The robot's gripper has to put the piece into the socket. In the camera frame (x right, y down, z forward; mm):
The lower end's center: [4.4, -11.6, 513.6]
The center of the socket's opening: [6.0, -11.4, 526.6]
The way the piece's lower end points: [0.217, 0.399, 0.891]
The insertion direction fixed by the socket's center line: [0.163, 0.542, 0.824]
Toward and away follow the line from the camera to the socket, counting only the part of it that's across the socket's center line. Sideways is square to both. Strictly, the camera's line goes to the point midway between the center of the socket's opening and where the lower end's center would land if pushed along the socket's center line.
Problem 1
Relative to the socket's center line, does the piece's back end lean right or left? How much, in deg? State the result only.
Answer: 5 degrees left
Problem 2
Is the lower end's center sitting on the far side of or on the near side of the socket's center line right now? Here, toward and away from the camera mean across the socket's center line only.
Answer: near side
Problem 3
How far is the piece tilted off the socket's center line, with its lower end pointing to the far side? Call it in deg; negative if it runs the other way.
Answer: 8
